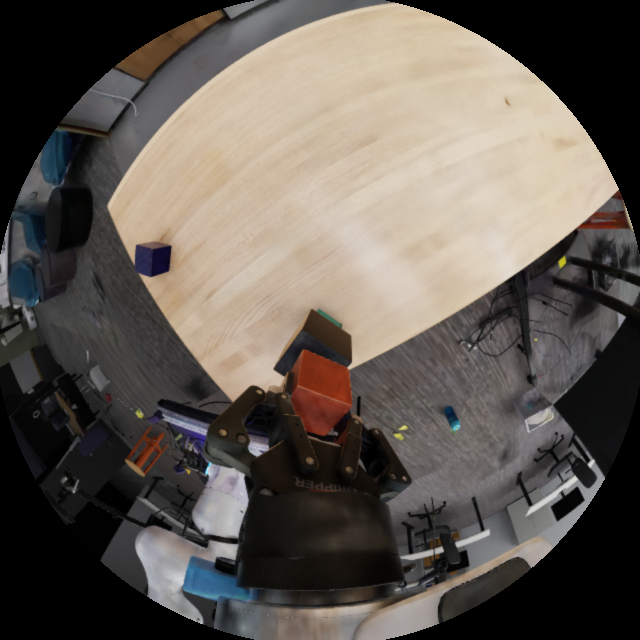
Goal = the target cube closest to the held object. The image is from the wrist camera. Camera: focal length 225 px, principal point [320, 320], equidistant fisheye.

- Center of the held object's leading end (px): [315, 375]
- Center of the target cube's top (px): [310, 366]
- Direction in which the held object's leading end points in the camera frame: [0.03, -0.43, 0.90]
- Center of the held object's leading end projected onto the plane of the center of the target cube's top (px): [318, 362]
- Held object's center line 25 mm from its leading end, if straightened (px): [311, 391]
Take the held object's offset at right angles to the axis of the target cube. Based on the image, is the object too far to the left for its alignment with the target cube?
No
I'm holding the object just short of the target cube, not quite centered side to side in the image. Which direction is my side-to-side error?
Rightward.
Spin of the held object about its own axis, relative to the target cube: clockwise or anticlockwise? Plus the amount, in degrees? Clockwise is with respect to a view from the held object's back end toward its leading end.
8 deg anticlockwise
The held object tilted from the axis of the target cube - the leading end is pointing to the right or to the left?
Left
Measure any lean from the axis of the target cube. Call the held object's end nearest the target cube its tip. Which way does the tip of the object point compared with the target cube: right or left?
Left
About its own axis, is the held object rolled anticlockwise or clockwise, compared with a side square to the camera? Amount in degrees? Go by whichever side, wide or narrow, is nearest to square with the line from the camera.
23 deg clockwise
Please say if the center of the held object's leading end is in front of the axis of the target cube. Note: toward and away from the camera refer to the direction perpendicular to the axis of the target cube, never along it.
Yes
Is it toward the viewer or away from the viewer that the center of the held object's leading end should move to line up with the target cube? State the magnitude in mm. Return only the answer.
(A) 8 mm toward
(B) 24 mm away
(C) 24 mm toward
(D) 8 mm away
D
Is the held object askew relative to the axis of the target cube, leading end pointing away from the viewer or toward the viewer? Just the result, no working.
Toward
